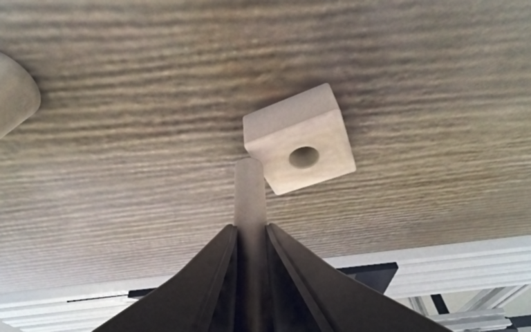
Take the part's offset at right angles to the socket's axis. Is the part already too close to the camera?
Yes
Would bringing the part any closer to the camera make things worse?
Yes
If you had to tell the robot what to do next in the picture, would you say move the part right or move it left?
I'd say move it right.
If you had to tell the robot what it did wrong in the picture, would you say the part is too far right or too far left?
I'd say it's too far left.
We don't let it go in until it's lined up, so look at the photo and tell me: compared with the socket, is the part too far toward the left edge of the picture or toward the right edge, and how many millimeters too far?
Toward the left edge, 17.6 mm
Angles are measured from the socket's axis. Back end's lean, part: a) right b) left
b
